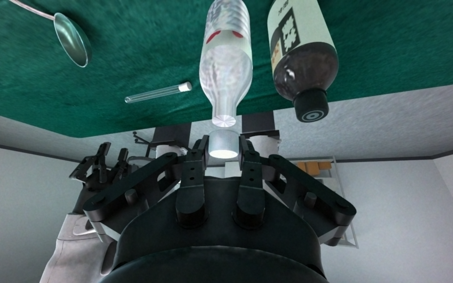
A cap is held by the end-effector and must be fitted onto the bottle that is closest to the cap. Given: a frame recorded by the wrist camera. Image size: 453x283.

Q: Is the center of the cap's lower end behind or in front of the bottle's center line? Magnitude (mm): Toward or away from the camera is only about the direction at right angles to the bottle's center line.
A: Behind, 5 mm

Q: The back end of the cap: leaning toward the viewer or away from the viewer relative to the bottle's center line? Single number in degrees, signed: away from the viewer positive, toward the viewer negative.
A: -1
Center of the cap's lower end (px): (224,135)
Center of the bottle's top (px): (223,121)
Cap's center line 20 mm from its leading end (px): (223,152)
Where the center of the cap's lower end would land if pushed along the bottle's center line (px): (224,124)
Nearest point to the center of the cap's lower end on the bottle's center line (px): (223,133)
